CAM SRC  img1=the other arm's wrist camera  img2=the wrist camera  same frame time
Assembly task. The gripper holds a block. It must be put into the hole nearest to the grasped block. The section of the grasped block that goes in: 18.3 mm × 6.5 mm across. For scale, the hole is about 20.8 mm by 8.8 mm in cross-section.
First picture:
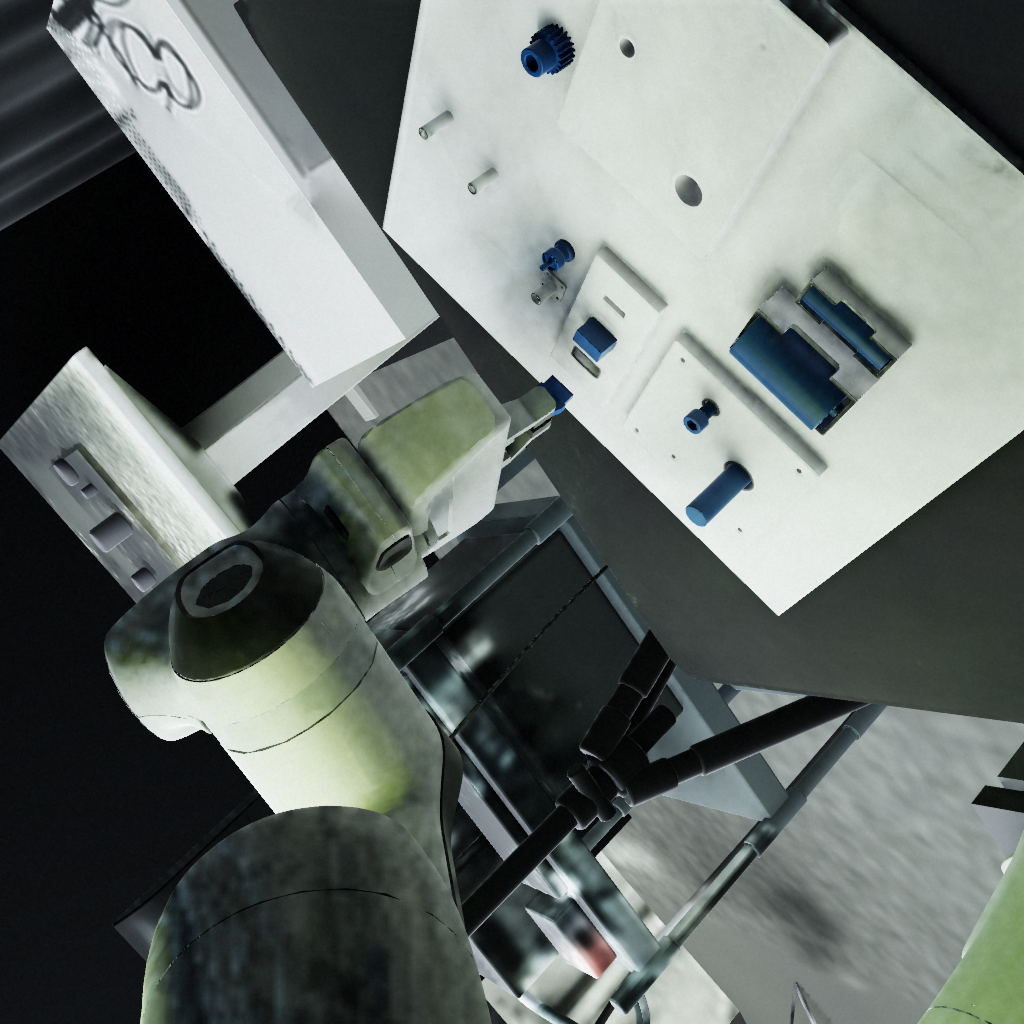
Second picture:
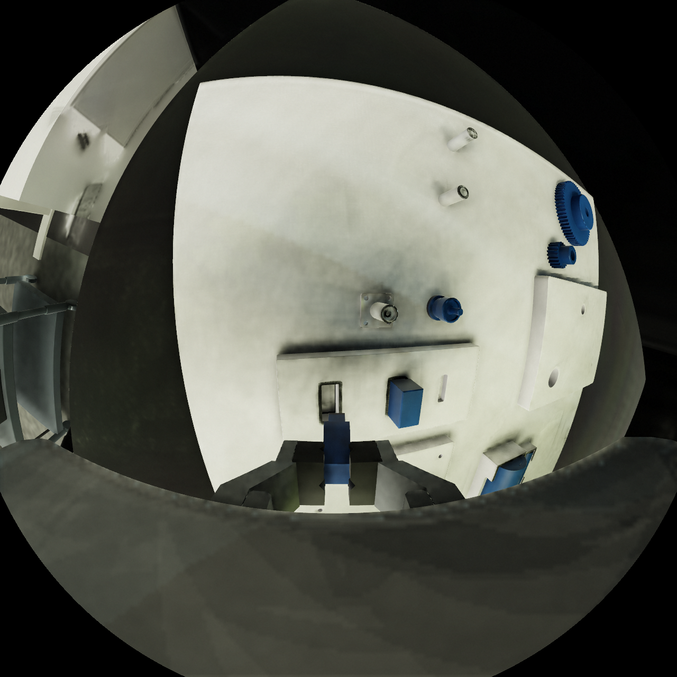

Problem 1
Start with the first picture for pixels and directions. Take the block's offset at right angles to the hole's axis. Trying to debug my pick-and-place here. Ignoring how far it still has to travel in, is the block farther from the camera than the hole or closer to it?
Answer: Farther
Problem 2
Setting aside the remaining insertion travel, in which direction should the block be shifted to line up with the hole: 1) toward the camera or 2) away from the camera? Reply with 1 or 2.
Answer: 1
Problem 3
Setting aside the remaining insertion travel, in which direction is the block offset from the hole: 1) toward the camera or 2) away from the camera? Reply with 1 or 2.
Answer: 2
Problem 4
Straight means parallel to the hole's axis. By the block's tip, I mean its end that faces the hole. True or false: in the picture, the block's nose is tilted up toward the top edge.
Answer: True
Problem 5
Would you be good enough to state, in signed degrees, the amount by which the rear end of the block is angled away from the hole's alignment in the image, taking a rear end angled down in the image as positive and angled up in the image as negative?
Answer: +3°
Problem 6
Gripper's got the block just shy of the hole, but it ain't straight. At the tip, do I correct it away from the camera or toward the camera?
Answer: Away
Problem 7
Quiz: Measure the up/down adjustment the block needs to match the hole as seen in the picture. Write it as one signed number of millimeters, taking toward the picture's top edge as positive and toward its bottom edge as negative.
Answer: +2 mm
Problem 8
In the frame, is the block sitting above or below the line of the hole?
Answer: Below
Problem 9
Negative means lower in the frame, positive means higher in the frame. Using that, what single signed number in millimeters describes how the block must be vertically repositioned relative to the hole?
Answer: +2 mm
